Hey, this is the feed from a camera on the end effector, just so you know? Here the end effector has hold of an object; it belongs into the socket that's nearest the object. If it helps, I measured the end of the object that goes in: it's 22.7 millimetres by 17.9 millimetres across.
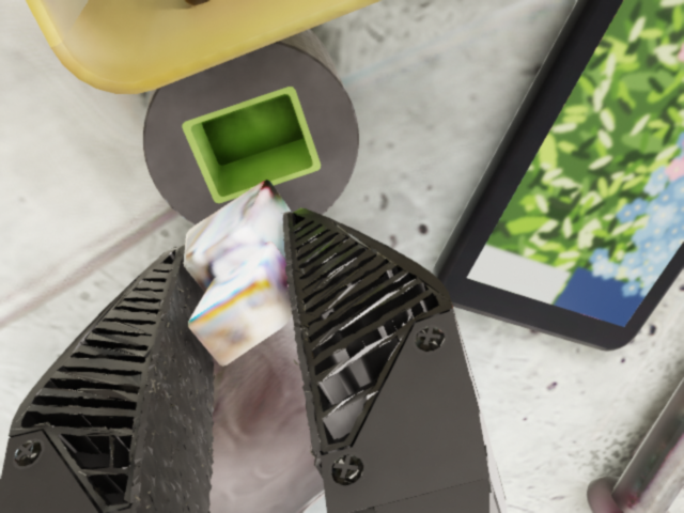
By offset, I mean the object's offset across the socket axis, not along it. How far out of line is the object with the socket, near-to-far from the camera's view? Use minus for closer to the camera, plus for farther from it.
+12.2 mm
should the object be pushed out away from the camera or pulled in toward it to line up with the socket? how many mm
pulled in toward the camera, 12.2 mm
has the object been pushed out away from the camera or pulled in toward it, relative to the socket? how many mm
pushed out away from the camera, 12.2 mm
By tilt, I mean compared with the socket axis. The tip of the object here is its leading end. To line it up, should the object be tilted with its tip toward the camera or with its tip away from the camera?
Tilt it 7° with its tip toward the camera.
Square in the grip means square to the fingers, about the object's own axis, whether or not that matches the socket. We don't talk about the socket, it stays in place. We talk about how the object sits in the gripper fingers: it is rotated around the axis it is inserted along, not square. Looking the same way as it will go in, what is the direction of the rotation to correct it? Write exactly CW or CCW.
CW
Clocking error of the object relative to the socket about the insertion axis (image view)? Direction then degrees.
CCW 14 deg
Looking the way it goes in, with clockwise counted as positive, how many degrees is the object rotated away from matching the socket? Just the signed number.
-14
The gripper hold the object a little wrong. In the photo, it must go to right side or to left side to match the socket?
Right side
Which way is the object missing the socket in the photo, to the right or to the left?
It's missing it to the left.
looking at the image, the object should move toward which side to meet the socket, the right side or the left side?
the right side
